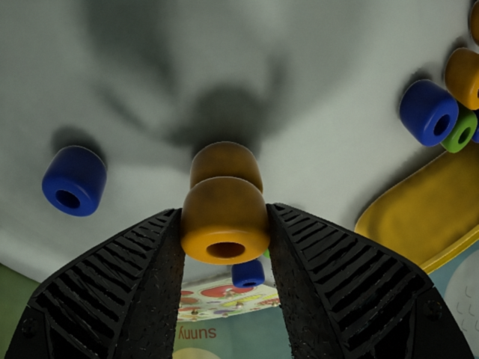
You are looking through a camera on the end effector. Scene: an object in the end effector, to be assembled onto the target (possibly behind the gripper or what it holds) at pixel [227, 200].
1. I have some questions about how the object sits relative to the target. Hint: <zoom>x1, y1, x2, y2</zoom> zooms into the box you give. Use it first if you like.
<zoom>150, 140, 280, 270</zoom>
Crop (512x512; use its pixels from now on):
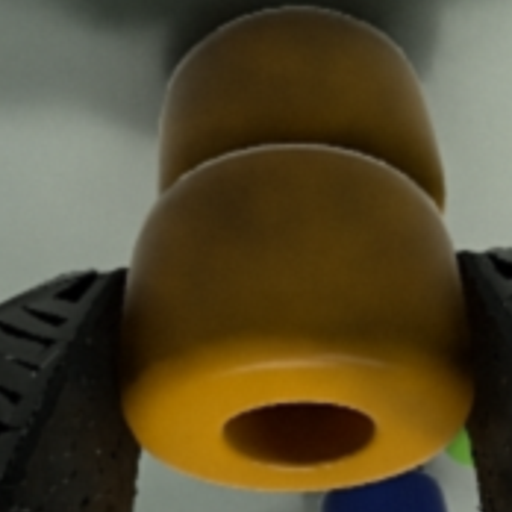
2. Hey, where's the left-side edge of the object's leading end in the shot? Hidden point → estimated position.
(144, 247)
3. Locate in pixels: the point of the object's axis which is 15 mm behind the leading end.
(297, 390)
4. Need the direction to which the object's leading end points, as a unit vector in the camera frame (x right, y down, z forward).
[-0.07, -0.73, 0.68]
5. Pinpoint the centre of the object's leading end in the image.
(292, 239)
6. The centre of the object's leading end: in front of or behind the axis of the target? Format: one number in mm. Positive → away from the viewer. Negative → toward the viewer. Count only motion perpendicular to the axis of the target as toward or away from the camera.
-3.2
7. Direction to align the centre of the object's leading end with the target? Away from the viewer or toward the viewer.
Away
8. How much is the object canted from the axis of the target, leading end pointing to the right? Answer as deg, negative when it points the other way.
3
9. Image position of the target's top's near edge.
(297, 141)
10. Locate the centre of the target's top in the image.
(306, 238)
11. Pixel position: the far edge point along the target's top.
(314, 313)
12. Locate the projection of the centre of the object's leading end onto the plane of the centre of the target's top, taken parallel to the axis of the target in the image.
(290, 218)
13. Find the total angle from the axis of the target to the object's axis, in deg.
3°
